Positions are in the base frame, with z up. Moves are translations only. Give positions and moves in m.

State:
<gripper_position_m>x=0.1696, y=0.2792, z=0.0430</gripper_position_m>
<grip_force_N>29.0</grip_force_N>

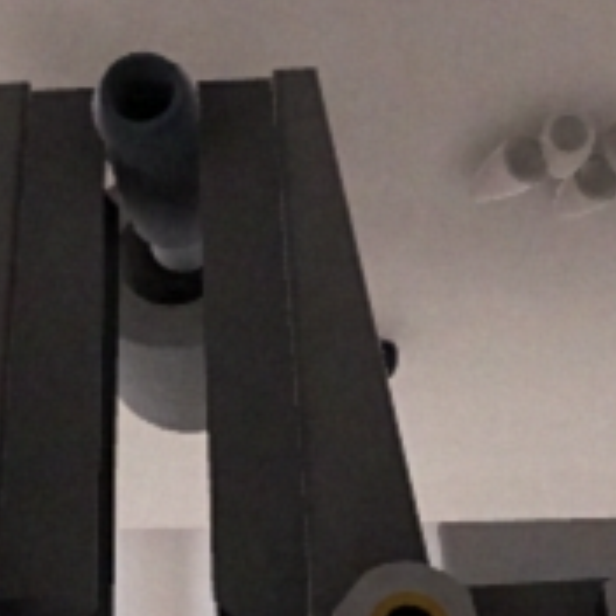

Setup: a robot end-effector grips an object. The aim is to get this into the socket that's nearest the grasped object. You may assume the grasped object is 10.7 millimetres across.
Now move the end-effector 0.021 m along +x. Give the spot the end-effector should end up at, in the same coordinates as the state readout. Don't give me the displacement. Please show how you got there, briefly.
Now at x=0.1696, y=0.2792, z=0.0430
Move by x=0.0210, y=0.0000, z=0.0000
x: 0.1696 + 0.0210 = 0.1906
y: 0.2792 + 0.0000 = 0.2792
z: 0.0430 + 0.0000 = 0.0430
Final answer: x=0.1906, y=0.2792, z=0.0430
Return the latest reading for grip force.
29.0 N
